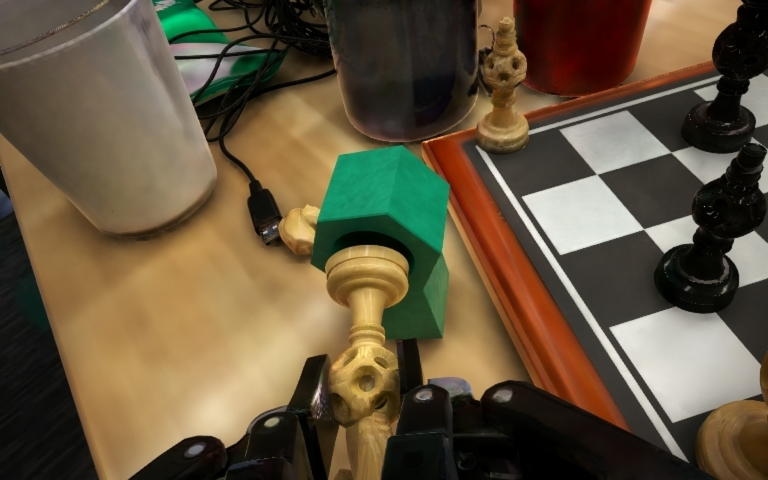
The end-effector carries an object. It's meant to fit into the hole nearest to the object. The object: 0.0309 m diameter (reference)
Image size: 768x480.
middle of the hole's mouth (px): (372, 259)
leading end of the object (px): (367, 268)
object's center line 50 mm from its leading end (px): (369, 402)
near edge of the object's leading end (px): (372, 244)
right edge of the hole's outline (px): (414, 268)
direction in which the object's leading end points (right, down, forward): [-0.03, -0.81, 0.58]
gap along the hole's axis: 3.3 mm
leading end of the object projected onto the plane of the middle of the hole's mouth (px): (368, 262)
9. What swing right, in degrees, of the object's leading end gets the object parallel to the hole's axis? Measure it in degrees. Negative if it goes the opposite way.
12
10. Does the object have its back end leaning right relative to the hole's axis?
yes
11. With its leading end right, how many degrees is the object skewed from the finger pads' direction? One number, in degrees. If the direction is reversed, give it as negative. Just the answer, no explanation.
5
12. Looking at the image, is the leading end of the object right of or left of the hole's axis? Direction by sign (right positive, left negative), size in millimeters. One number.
-1.3
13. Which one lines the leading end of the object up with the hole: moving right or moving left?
right
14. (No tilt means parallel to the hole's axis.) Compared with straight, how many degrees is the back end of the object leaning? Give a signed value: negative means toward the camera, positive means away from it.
+3°
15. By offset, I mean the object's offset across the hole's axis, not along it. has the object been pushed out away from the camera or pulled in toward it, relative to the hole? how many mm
pushed out away from the camera, 2.2 mm
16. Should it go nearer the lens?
Yes
